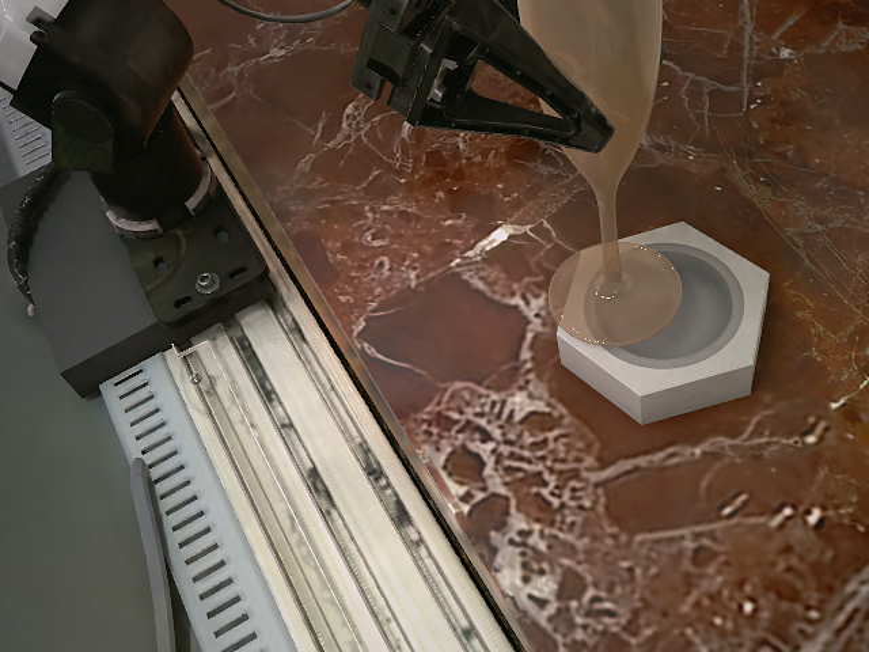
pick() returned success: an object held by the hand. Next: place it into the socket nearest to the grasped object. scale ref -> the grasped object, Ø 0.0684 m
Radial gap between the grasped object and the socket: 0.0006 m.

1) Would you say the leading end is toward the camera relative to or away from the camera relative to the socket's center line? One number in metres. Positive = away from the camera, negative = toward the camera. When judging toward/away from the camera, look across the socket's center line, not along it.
0.0037
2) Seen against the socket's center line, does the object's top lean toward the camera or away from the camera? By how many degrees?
1 degree away
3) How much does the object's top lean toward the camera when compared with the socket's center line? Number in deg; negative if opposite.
-1
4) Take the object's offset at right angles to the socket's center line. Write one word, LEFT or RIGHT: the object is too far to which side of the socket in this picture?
LEFT
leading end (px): [614, 293]
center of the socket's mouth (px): [662, 303]
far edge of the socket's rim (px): [658, 251]
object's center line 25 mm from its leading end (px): [611, 262]
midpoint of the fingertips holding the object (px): [631, 98]
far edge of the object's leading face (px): [612, 244]
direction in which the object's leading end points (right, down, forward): [0.19, 0.60, 0.78]
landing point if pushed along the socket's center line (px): [614, 300]
